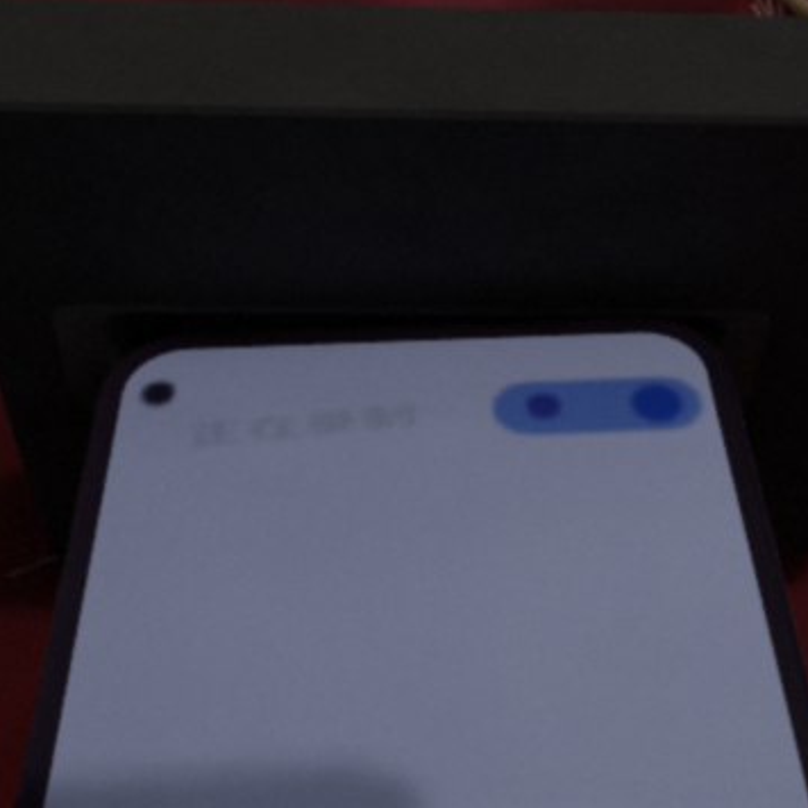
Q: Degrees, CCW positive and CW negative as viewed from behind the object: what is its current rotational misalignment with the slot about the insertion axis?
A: 4°

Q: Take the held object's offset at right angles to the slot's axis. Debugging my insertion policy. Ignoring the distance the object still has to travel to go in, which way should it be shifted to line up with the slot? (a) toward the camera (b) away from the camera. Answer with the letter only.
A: b

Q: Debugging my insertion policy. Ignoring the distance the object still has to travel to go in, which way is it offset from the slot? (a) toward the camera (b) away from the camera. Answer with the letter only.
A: a
